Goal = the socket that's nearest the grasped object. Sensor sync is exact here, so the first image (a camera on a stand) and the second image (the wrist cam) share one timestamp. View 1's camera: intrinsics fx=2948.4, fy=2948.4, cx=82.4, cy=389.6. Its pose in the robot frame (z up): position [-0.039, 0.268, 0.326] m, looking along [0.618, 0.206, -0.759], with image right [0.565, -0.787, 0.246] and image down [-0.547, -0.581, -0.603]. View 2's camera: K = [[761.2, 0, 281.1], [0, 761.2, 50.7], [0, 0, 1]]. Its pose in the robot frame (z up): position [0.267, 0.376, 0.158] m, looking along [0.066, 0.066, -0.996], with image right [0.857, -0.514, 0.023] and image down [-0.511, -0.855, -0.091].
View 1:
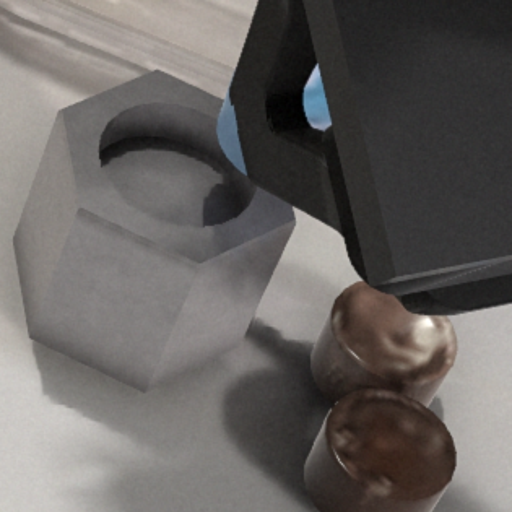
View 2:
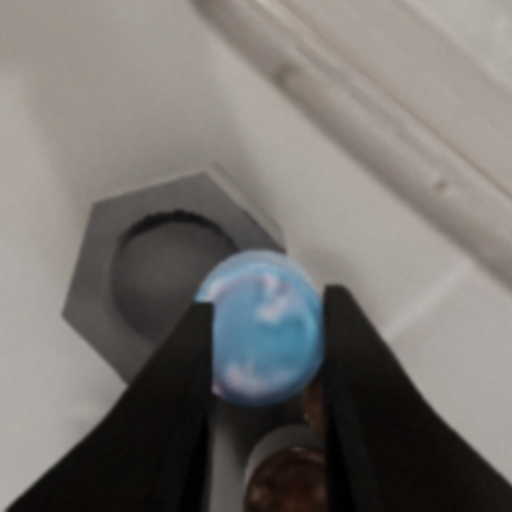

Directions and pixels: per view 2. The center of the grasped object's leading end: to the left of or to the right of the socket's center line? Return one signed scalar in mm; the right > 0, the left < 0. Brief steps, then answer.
Leading end at [258, 313], socket at [174, 284]
Gap along the axis ≈ 5.0 mm
Pushed straight in, it lands at [258, 305]
Its miss has a component of 84.7 px to the right
Scale that way ≈ 6.3 px/mm
Offset = 84.7 / 6.3 = 13.4 mm
So: 13.4

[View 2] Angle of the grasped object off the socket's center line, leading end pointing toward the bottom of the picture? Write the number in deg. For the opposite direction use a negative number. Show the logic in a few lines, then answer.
Leading end at [258, 313]
10 mm back along its center line: [257, 330]
If it were straight, that would be at [258, 331]
The difference has a component of 0.6 px toward the top of the picture
At about 7.39 px/mm, that's 0.6 / 7.39 = 0.1 mm
Its rear end leans asin(0.1 / 10) = 1° that way, so its leading end points toward the bottom of the picture
So: 1

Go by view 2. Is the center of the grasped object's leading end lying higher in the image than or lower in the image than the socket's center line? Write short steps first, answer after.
Leading end at [258, 313], socket at [174, 284]
Gap along the axis ≈ 5.0 mm
Pushed straight in, it lands at [258, 305]
Its miss has a component of 20.8 px toward the bottom of the picture
Scale that way ≈ 6.45 px/mm
Offset = 20.8 / 6.45 = 3.2 mm
So: lower

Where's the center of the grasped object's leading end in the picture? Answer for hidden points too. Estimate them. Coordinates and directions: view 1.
[281, 144]

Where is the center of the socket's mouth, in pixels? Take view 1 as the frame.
[178, 163]

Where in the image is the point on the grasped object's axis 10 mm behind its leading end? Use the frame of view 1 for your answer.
[301, 95]

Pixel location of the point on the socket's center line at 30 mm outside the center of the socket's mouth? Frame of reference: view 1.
[239, 14]

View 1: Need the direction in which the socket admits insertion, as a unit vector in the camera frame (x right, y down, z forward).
[-0.25, 0.60, 0.76]

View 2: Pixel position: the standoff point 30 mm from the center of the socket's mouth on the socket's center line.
[144, 338]

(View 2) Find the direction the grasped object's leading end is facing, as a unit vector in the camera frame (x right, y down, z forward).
[-0.01, 0.10, 1.00]

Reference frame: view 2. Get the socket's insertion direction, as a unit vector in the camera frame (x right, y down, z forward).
[-0.02, 0.09, 1.00]

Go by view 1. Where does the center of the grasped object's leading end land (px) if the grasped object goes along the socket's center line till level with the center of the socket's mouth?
[270, 167]
